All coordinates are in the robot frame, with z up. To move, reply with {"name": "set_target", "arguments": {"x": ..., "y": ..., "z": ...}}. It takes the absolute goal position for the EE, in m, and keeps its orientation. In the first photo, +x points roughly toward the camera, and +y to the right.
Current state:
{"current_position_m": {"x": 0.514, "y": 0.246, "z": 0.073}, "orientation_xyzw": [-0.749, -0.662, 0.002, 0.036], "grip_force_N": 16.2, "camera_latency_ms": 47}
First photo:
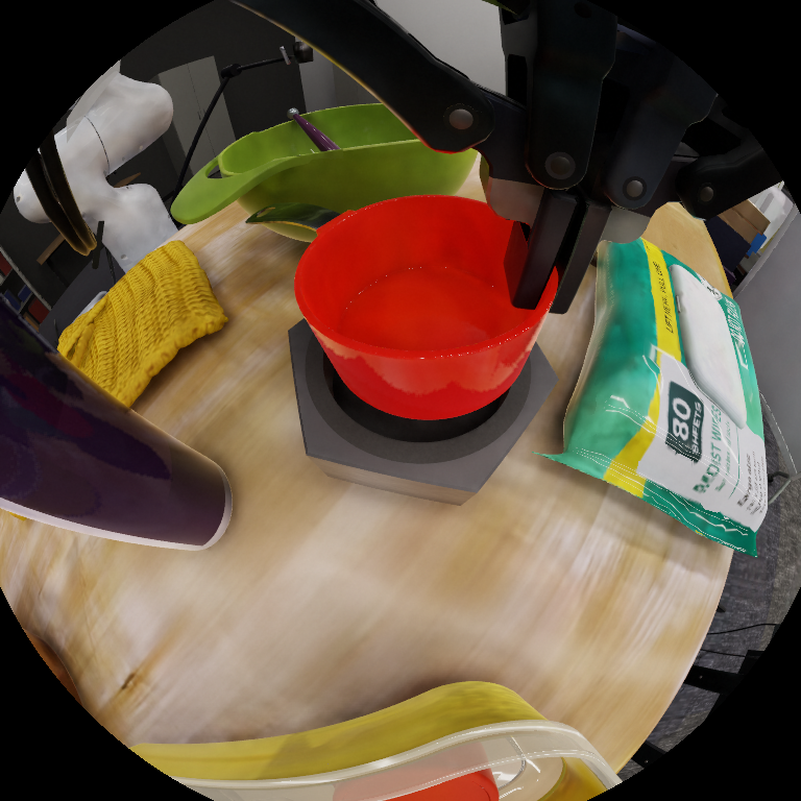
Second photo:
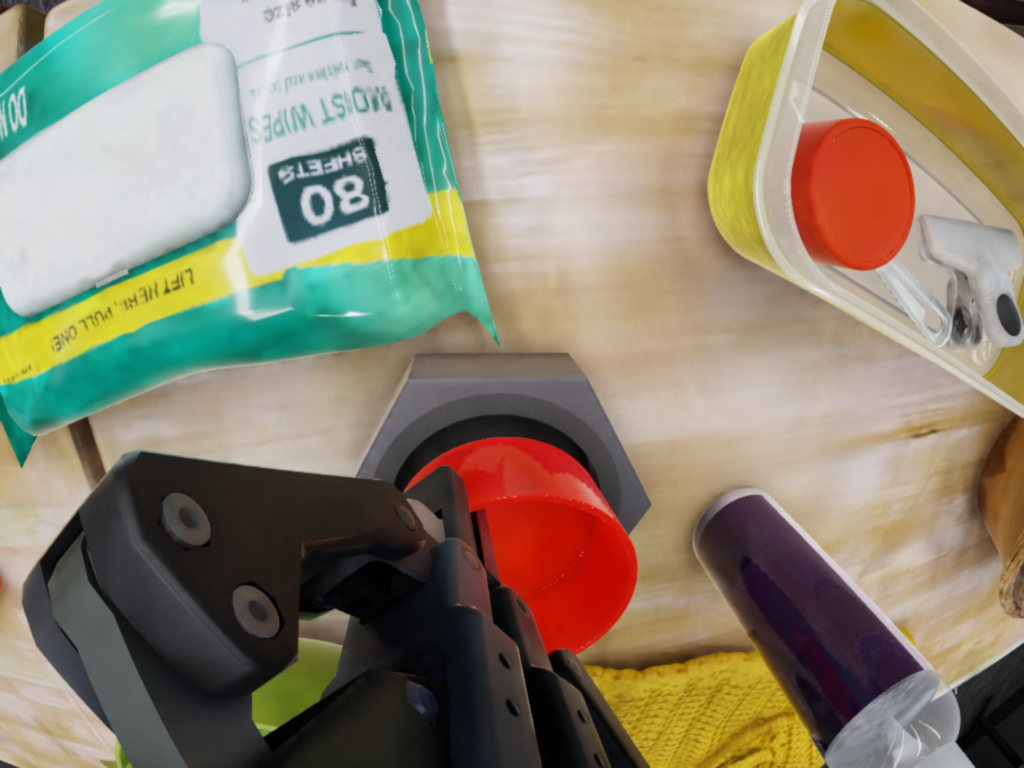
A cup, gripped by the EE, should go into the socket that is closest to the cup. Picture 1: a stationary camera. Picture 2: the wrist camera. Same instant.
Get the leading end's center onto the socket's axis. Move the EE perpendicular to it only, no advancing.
{"name": "set_target", "arguments": {"x": 0.512, "y": 0.243, "z": 0.073}}
